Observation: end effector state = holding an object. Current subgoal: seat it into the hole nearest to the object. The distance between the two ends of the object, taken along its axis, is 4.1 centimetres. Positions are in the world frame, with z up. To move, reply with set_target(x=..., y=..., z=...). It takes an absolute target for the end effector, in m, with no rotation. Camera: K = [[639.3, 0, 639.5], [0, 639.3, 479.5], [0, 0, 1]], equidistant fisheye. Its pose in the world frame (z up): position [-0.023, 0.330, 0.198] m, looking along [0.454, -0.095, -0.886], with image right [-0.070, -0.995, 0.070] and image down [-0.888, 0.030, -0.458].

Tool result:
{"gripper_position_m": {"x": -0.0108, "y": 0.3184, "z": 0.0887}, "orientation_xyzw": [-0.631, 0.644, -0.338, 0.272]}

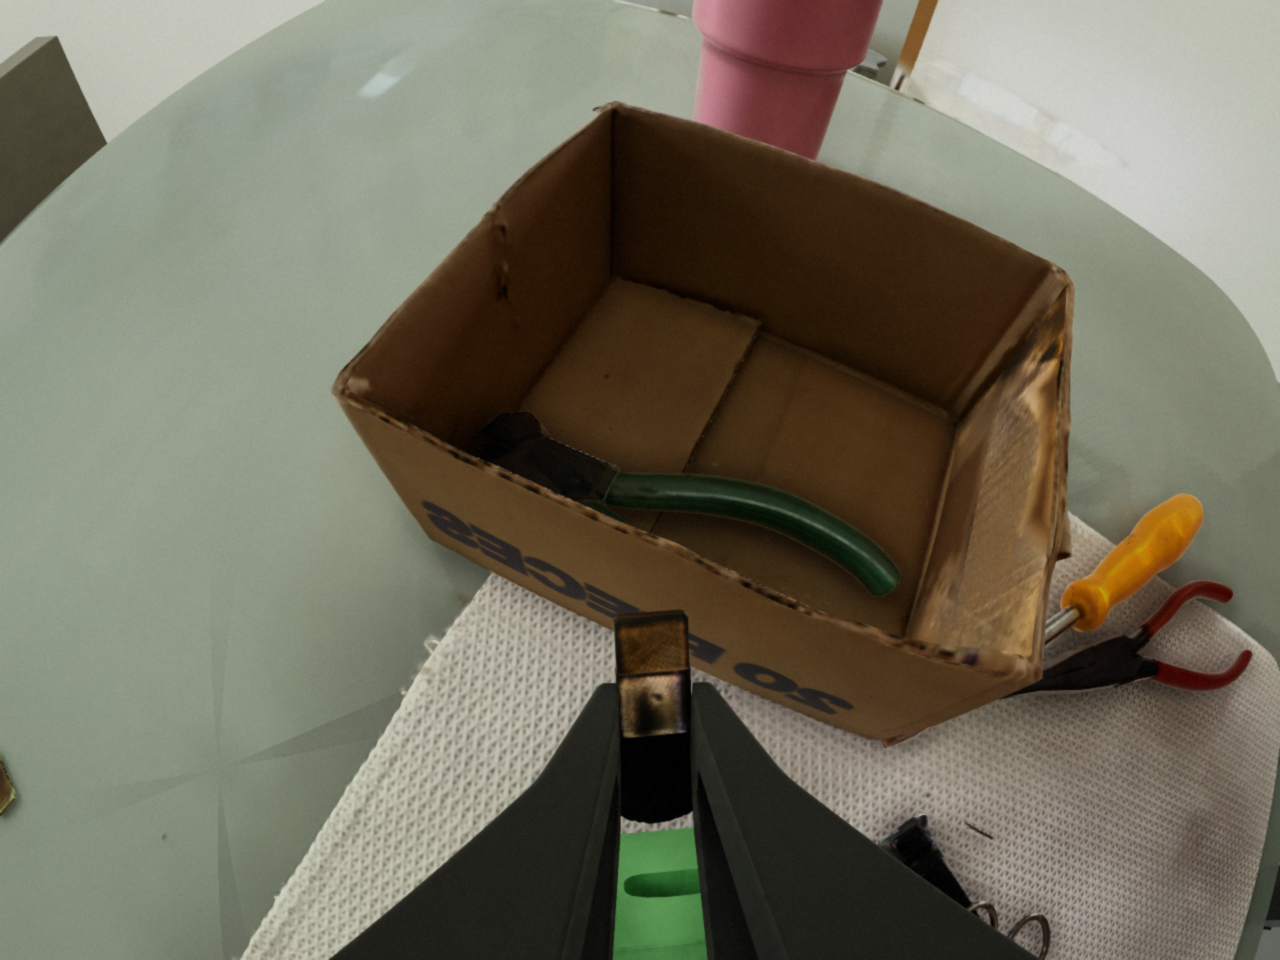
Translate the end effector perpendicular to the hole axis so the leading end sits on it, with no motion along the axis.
set_target(x=-0.0061, y=0.3136, z=0.0819)
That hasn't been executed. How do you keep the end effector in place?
set_target(x=-0.0108, y=0.3184, z=0.0887)
